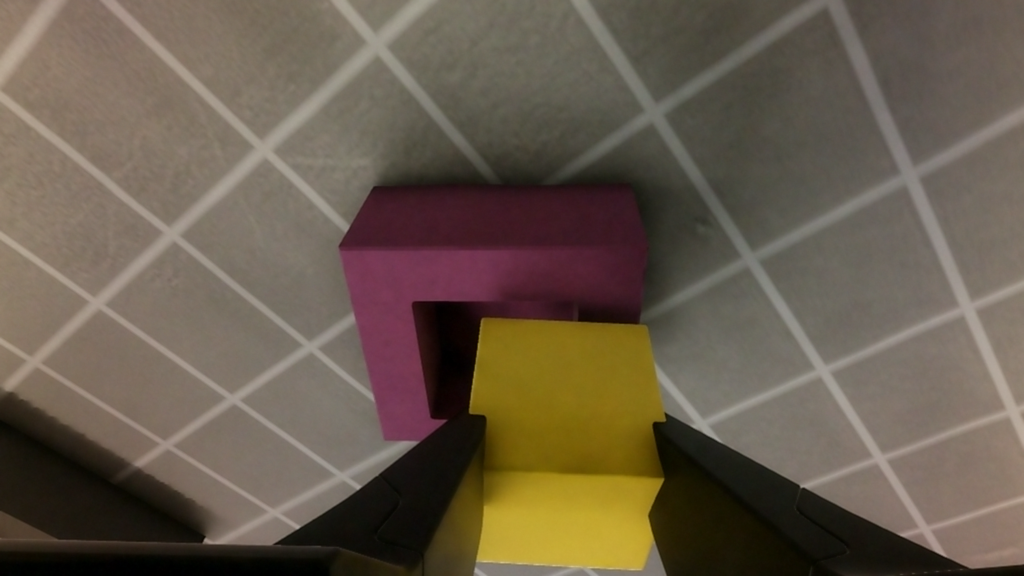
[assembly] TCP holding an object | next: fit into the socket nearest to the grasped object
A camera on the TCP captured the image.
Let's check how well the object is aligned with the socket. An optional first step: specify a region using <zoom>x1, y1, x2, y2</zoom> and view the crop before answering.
<zoom>330, 46, 860, 576</zoom>
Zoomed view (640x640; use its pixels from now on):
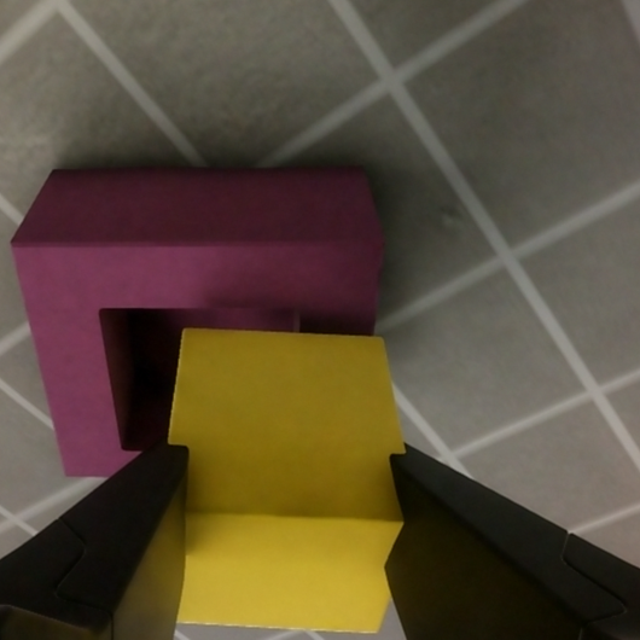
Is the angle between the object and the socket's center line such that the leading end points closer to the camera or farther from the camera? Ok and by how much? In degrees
Closer, 5.8°
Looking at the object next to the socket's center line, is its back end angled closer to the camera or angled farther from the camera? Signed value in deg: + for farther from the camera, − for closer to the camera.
5.8
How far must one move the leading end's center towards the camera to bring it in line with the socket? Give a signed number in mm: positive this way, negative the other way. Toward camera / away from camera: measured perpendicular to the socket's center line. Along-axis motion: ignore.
-1
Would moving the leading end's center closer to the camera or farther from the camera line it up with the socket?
Farther
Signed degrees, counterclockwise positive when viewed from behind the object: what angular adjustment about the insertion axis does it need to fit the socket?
+3.2
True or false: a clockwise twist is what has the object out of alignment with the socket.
True
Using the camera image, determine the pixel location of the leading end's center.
x=277, y=398
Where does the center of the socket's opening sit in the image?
x=204, y=386
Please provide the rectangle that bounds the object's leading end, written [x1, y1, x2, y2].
[182, 325, 387, 460]
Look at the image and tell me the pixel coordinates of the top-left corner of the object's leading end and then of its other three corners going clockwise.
x=182, y=325, x=387, y=335, x=356, y=460, x=185, y=451
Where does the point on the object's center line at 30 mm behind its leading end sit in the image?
x=280, y=549
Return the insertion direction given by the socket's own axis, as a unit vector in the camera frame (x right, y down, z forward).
[0.05, -0.57, 0.82]
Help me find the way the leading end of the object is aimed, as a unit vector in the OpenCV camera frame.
[0.05, -0.65, 0.76]
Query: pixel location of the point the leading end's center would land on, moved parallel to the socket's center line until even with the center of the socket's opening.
x=276, y=384
